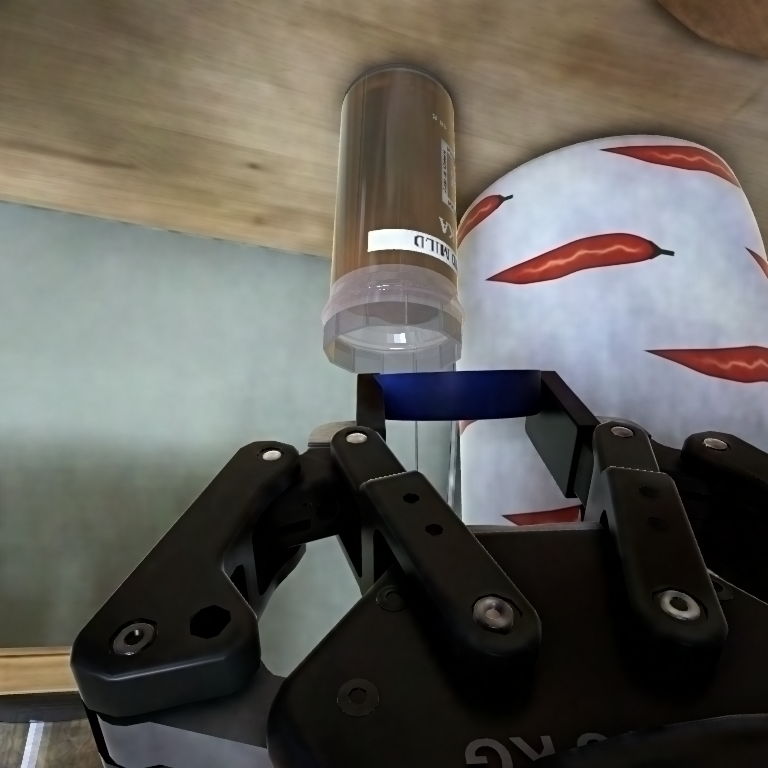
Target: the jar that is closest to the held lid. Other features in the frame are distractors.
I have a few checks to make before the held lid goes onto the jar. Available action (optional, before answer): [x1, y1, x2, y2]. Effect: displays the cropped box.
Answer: [230, 130, 660, 560]
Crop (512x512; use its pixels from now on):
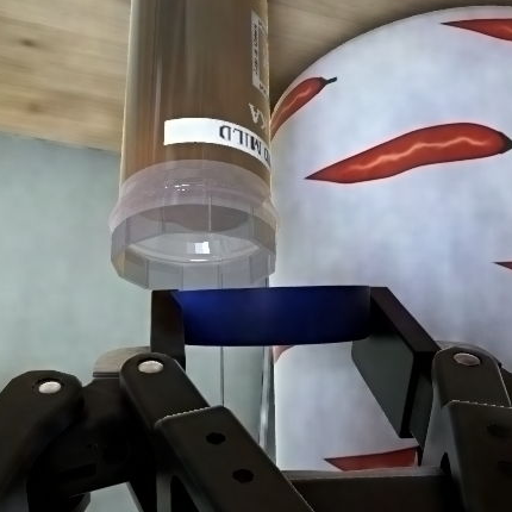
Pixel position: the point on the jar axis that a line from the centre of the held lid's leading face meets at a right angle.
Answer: (193, 296)
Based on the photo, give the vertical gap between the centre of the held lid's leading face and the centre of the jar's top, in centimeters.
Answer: 0.9
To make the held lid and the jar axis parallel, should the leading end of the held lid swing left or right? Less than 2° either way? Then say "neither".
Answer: neither
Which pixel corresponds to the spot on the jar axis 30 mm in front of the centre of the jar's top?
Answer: (193, 375)
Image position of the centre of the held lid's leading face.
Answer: (267, 288)
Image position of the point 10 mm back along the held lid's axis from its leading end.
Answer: (268, 328)
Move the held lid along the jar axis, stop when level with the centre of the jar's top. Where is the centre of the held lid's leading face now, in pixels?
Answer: (266, 257)
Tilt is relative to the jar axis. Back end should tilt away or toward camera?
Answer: toward
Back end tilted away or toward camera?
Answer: away
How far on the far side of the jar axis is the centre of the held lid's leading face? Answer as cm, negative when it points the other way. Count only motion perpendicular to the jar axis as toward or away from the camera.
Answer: -0.5
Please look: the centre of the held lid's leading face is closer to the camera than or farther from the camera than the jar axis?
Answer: closer
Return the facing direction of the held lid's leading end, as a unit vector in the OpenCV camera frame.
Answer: [-0.03, -1.00, 0.00]
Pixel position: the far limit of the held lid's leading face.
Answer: (262, 290)
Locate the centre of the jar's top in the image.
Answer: (194, 266)
